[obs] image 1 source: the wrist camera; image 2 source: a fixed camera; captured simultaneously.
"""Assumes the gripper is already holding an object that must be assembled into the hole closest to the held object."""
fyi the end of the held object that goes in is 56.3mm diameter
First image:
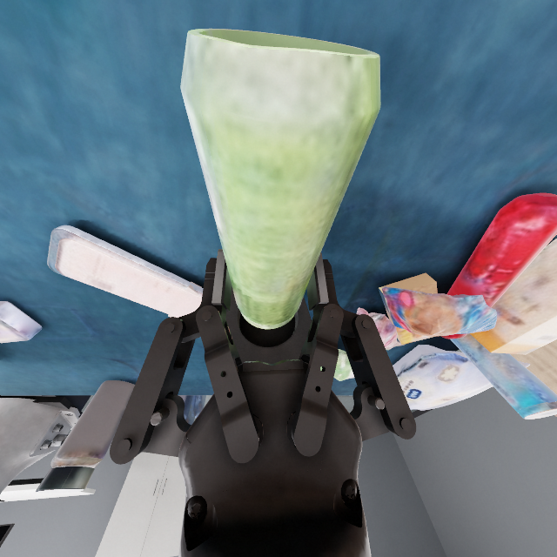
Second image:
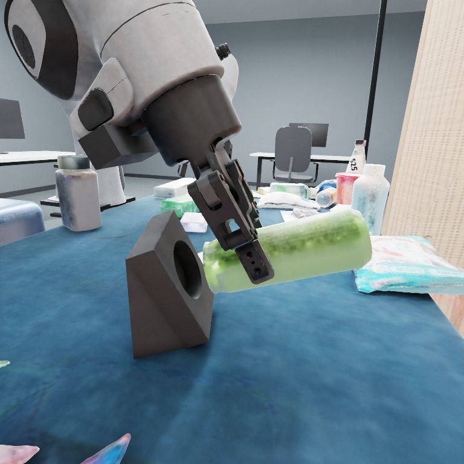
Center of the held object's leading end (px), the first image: [268, 301]
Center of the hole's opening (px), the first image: [268, 315]
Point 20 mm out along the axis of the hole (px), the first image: [268, 308]
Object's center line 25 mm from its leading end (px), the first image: [269, 287]
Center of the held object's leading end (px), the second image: [210, 267]
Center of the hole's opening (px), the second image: [188, 268]
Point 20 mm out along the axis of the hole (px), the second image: [206, 262]
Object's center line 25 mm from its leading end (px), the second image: [234, 262]
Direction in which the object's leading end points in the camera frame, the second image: [-0.96, 0.22, 0.17]
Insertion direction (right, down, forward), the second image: [-0.93, 0.32, 0.19]
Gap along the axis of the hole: 22 mm
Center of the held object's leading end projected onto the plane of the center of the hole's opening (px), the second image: [191, 274]
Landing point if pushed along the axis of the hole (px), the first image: [267, 309]
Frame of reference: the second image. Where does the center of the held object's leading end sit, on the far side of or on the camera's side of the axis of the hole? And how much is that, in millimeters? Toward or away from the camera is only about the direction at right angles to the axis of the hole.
2 mm to the far side
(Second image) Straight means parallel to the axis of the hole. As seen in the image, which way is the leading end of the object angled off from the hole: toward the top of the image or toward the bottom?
top
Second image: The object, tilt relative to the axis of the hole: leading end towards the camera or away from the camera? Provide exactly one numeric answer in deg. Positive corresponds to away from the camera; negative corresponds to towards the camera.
-2
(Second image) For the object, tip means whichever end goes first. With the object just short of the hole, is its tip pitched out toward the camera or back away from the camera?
Out toward the camera
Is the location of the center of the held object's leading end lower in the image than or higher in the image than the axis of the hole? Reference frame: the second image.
Lower
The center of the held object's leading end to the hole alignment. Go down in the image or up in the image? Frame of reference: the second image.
Up
